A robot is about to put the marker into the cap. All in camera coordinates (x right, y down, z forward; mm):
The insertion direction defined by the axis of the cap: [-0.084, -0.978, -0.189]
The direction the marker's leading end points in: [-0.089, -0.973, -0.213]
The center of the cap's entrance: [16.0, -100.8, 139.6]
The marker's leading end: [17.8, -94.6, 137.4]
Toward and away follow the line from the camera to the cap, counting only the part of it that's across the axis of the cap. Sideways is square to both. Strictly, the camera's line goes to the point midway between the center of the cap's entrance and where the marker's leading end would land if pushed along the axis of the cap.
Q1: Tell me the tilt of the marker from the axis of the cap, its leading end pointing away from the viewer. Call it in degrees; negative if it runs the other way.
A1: -1

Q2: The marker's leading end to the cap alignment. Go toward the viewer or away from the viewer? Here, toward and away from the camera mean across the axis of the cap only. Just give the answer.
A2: Away

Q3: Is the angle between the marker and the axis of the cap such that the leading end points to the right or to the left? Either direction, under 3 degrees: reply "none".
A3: none

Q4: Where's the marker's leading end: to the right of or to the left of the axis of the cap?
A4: Right
